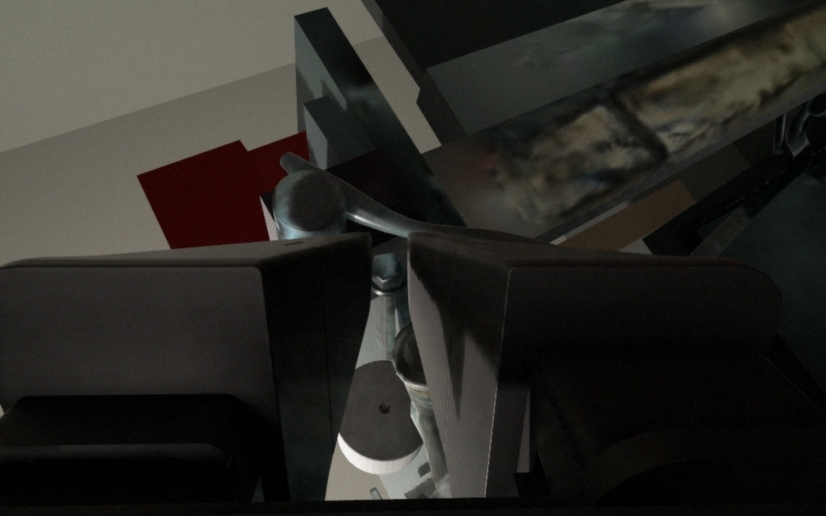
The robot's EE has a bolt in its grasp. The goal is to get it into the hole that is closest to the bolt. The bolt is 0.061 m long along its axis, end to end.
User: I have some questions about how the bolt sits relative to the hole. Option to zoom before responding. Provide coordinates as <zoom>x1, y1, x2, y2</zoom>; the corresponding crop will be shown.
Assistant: <zoom>290, 310, 450, 470</zoom>
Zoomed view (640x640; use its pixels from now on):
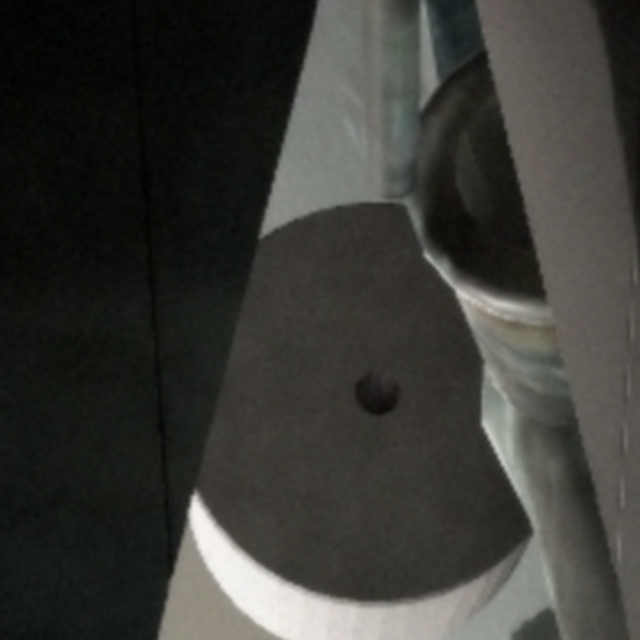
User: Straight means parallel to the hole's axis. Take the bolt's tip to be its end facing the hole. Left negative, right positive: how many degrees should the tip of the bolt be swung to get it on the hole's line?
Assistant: -3°
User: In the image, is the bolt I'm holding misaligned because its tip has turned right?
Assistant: Yes
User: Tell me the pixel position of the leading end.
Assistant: (393, 179)
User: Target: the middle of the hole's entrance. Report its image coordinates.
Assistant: (377, 393)
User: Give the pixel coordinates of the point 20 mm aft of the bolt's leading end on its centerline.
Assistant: (392, 87)
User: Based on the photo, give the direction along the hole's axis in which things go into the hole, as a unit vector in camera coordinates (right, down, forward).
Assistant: [-0.09, 0.51, 0.85]
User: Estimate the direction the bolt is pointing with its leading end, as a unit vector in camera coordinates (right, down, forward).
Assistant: [-0.04, 0.52, 0.86]
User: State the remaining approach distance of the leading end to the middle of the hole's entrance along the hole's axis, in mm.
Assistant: Unclear from nearly end-on: about 51 to 76 mm. A side view would help.
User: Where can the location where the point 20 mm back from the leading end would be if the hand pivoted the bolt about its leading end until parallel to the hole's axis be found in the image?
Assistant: (406, 88)
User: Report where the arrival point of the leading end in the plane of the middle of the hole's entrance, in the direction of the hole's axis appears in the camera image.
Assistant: (362, 395)
